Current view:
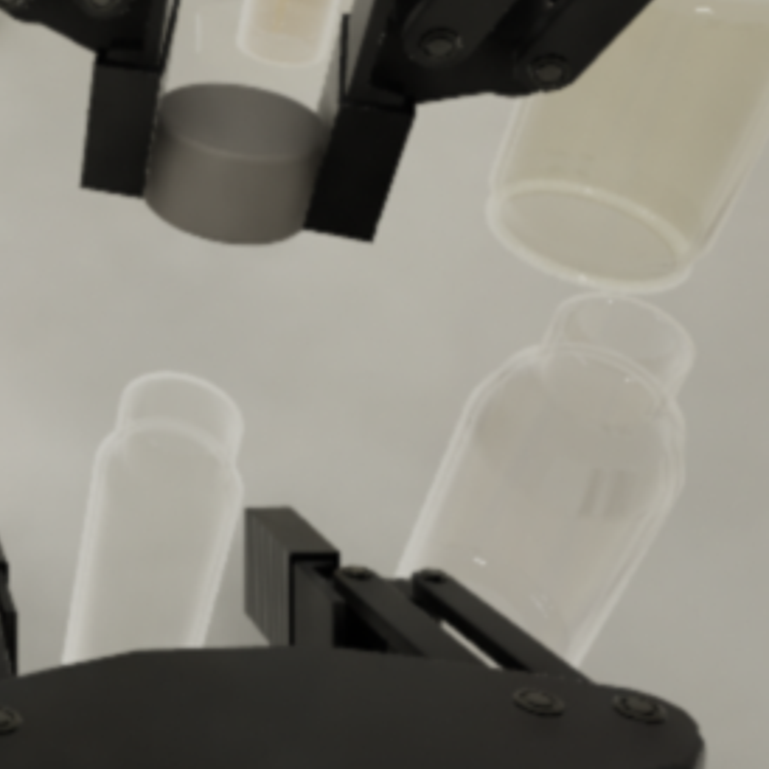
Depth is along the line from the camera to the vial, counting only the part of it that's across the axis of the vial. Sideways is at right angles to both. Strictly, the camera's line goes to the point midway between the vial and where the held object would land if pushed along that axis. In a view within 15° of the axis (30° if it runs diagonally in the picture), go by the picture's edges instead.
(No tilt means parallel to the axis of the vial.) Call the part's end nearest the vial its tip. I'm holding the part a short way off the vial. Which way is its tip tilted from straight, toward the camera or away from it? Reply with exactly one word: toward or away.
toward
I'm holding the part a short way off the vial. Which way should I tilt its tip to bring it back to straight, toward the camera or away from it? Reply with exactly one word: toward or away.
away
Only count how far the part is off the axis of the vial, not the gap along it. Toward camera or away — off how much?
5.7 mm away from the camera.
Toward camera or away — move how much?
5.7 mm toward the camera.
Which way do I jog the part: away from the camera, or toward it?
toward
